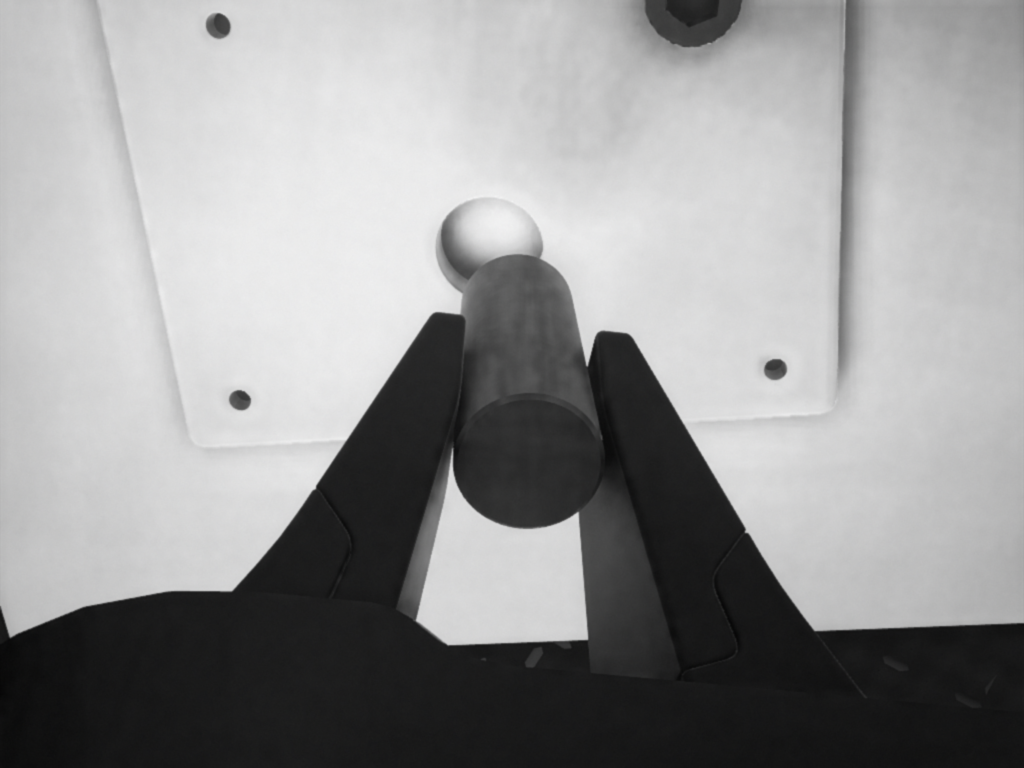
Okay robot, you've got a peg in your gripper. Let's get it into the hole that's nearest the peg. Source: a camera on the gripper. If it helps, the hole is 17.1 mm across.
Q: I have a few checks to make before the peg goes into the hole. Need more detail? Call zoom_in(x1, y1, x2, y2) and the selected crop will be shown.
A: zoom_in(330, 150, 700, 520)
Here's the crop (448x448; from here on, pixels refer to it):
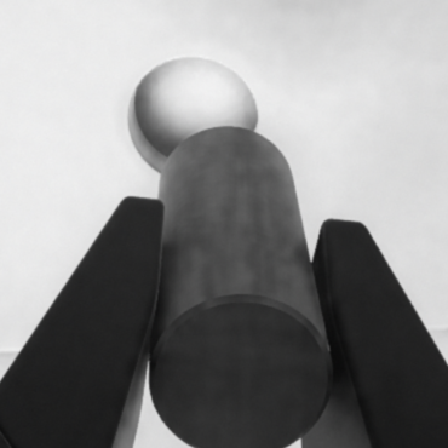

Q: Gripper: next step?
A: Swing the peg's rear end 5° left, pivoting on its leading end. Move the peg 6 mm left and 1 mm closer to the camera. Then push it straight in.
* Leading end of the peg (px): (226, 190)
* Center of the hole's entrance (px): (193, 120)
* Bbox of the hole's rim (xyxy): [127, 56, 257, 182]
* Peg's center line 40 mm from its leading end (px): (237, 335)
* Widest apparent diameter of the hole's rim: 131 px
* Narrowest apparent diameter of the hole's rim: 124 px
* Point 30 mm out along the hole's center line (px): (173, 196)
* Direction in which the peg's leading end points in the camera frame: [-0.02, -0.40, 0.92]
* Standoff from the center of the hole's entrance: 22 mm
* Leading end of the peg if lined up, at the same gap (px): (179, 172)
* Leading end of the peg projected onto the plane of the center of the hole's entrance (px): (234, 136)
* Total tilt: 5°
